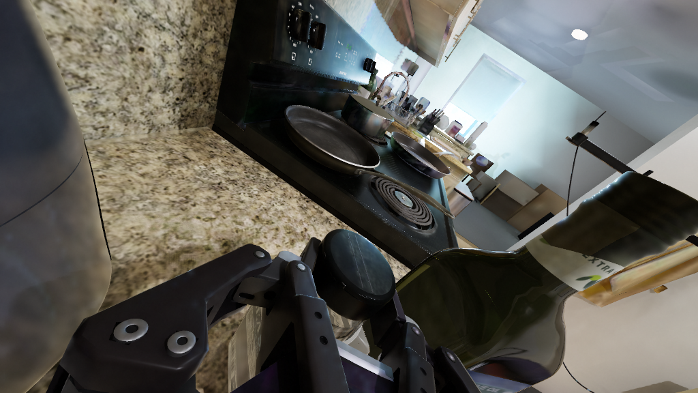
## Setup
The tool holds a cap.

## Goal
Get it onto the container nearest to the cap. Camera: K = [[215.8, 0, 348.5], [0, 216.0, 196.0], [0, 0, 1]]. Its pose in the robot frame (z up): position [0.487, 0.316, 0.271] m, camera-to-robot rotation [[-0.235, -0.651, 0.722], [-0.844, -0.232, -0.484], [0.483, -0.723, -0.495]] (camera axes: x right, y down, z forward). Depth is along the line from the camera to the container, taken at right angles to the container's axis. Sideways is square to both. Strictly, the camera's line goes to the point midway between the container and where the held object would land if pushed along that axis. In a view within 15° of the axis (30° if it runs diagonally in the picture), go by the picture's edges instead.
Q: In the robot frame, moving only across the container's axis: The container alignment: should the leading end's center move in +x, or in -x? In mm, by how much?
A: -x, 2.1 mm
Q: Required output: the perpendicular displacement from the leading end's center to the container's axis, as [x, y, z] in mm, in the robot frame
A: [-2.1, -2.8, 0.0]
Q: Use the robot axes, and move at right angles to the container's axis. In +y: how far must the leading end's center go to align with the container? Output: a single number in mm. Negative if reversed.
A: -2.8
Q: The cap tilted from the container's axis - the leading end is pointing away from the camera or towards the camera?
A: towards
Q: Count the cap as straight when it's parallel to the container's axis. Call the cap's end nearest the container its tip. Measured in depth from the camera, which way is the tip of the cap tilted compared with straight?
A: Toward the camera
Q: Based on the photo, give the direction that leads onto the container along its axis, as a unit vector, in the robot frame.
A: [0.00, 0.00, -1.00]
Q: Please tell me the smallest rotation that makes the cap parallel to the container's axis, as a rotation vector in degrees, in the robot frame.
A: [-7, -5, 0]
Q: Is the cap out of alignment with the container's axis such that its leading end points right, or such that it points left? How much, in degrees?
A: left, 1°
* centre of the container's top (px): (341, 291)
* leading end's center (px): (344, 279)
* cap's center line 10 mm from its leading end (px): (353, 269)
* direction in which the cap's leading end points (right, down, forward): [-0.56, 0.74, 0.36]
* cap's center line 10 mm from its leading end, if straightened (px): (352, 270)
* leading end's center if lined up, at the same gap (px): (349, 282)
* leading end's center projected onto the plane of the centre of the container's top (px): (336, 288)
